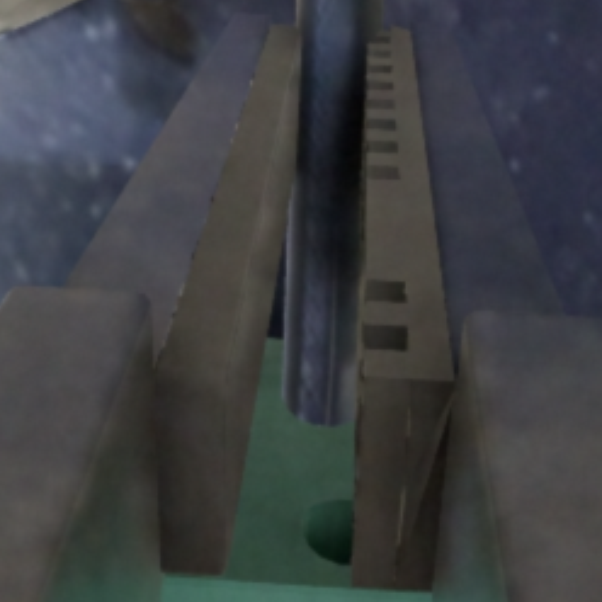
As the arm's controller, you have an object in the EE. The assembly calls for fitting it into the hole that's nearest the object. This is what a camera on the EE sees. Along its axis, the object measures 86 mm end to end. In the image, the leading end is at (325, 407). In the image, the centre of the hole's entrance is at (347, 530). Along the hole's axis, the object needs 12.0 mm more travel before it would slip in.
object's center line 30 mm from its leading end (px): (339, 92)
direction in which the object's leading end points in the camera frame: [-0.04, 0.99, 0.11]
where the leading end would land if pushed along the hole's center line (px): (318, 527)
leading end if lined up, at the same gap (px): (355, 409)
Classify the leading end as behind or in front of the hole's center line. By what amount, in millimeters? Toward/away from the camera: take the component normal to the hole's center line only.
behind, 0.1 mm
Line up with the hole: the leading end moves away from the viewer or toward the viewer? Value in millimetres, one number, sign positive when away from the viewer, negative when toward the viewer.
-0.1
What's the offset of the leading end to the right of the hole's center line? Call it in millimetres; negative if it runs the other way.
-2.8
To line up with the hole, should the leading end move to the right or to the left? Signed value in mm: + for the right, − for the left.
+2.8
